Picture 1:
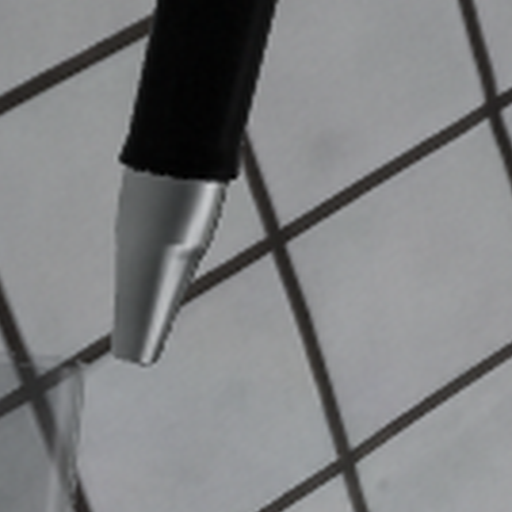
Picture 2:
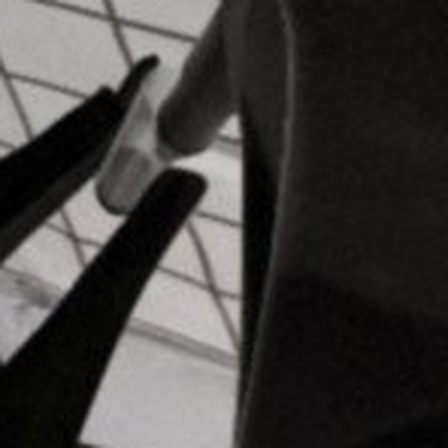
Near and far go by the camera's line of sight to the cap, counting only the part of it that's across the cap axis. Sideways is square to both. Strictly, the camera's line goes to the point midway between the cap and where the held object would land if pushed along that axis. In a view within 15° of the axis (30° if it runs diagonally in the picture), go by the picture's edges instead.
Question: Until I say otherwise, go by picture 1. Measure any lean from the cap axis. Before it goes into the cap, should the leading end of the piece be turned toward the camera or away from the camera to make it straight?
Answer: toward
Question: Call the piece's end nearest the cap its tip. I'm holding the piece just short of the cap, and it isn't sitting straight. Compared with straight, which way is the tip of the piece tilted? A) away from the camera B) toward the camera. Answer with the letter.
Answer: A
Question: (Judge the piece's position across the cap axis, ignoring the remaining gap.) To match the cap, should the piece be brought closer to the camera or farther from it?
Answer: Farther
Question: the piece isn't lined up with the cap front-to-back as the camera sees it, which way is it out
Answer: forward, toward the camera
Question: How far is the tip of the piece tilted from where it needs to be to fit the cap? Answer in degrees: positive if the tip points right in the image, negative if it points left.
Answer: -6.0°
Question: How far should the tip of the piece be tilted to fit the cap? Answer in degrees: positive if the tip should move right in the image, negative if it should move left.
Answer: +6.0°
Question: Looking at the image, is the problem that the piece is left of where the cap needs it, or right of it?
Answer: It's right of it.
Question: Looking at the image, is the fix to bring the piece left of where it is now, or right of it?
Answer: The fix is to bring it left.
